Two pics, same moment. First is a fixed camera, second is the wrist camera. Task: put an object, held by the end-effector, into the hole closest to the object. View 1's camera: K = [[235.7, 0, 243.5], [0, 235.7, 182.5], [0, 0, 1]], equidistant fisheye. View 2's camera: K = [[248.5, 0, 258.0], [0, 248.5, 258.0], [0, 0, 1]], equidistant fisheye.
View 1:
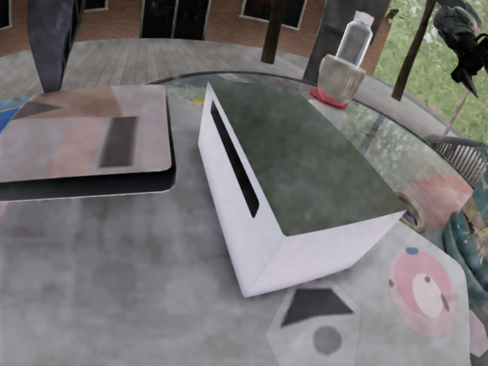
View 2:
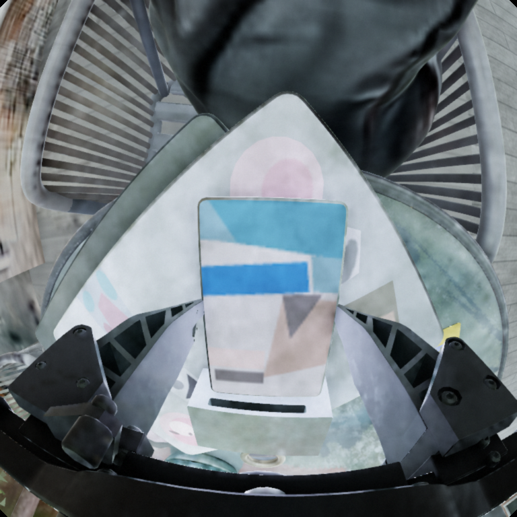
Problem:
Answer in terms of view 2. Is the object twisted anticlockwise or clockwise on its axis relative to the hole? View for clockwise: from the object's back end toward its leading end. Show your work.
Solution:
Across its leading end, its midline runs from (213, 389) to (318, 393)
Matched to the hole, that would run from (213, 388) to (318, 394)
So it's rolled about 2° anticlockwise
Answer: Anticlockwise
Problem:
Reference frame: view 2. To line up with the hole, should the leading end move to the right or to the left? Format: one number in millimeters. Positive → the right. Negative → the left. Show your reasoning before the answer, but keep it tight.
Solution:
Leading end at (265, 393), hole at (256, 407)
Gap along the axis ≈ 21.0 mm
Pushed straight in, it lands at (264, 414)
Its miss has a component of 8.0 px to the right
Scale that way ≈ 1.56 px/mm
Offset = 8.0 / 1.56 = 5.1 mm
Answer: -5.1
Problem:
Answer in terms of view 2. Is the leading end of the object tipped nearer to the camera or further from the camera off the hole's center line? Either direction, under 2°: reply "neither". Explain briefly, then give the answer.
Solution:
If it were straight, the object would be seen about 43° from end-on
It's seen about 43° from end-on
Its back end leans 43 - 43 = 0°
Answer: neither
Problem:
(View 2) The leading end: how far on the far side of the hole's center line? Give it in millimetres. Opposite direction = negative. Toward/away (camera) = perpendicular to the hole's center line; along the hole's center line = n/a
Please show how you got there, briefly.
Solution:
View 2: leading end at (265, 393), hole at (256, 407)
View 1: leading end at (170, 121), hole at (227, 144)
Let g be the gap along the axis, d the offset away from view 2's camera, and s the offset to the right in view 2
s ≈ 5.1 mm
In view 2 it looks 8.5 mm out along the axis: 0.63 g + 0.77 d - 0.02 s = 8.5
In view 1 it looks 20.4 mm out along the axis: 0.95 g + 0.16 d + 0.26 s = 20.4
Solving: g = 21.1 mm, d = -6.1 mm
Answer: -6.1
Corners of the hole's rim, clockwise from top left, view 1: (212, 98), (260, 204), (253, 220), (210, 111)
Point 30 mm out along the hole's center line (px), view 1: (144, 144)
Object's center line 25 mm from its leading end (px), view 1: (100, 124)
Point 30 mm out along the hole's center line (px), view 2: (257, 375)
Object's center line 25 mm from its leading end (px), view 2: (267, 361)
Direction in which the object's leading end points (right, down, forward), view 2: [-0.02, 0.96, 0.27]
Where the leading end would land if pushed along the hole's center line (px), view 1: (227, 122)
